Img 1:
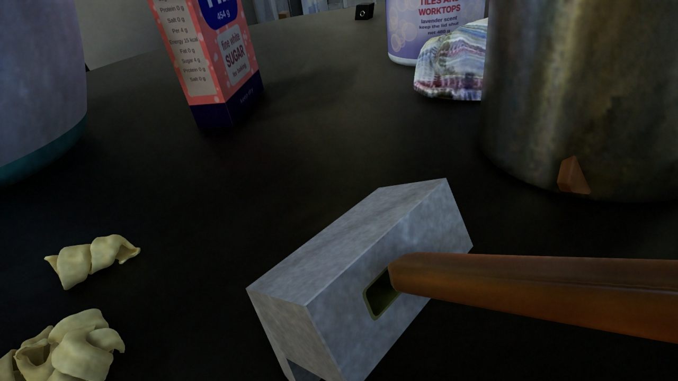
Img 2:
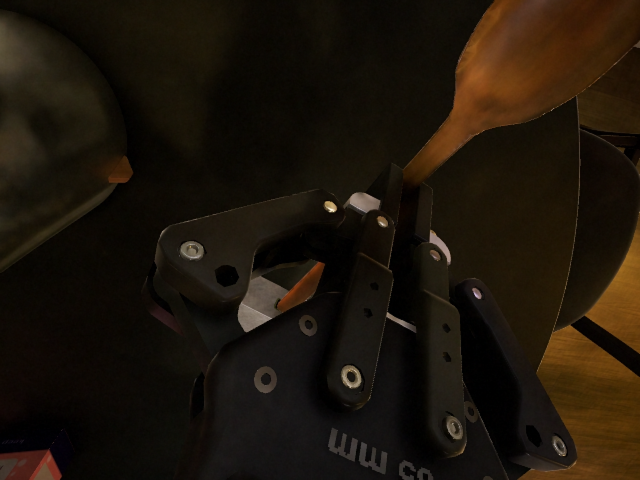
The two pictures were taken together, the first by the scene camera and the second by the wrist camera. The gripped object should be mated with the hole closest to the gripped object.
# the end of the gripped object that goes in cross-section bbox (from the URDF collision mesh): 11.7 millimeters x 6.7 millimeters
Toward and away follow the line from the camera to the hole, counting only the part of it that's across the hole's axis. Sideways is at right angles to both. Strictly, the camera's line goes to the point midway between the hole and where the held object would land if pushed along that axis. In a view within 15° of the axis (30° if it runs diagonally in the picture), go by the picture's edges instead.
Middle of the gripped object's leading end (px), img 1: (397, 269)
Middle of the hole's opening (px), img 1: (384, 290)
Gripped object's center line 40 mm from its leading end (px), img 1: (579, 292)
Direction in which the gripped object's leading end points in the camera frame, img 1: [-0.62, 0.08, 0.78]
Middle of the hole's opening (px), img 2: (284, 307)
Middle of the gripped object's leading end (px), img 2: (283, 309)
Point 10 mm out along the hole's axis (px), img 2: (290, 301)
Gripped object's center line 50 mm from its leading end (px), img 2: (319, 272)
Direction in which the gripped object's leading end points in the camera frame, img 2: [-0.48, 0.55, 0.68]
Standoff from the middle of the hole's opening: 6.1 mm
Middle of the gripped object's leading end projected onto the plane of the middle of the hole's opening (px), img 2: (279, 313)
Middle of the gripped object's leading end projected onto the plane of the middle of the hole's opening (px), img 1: (380, 267)
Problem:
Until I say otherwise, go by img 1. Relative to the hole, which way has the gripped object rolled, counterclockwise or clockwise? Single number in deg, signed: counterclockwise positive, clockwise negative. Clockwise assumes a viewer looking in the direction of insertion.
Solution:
-12
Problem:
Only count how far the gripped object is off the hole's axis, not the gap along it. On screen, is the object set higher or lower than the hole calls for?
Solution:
higher
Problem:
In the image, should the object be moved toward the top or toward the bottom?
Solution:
Bottom
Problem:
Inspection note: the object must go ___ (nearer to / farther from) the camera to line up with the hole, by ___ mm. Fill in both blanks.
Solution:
Farther from, 2.5 mm
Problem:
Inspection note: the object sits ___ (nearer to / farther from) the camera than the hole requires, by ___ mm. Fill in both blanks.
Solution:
Nearer to, 2.5 mm
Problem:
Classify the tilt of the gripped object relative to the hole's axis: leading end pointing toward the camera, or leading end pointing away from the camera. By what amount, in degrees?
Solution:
Toward, 1 degree
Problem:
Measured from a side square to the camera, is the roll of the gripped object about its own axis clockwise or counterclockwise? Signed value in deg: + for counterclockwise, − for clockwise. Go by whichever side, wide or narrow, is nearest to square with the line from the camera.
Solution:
+29
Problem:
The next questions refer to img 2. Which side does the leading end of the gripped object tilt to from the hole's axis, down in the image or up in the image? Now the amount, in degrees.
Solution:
Down, 1 degree
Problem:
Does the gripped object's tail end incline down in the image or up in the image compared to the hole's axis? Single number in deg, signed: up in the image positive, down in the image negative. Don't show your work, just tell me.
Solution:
+1
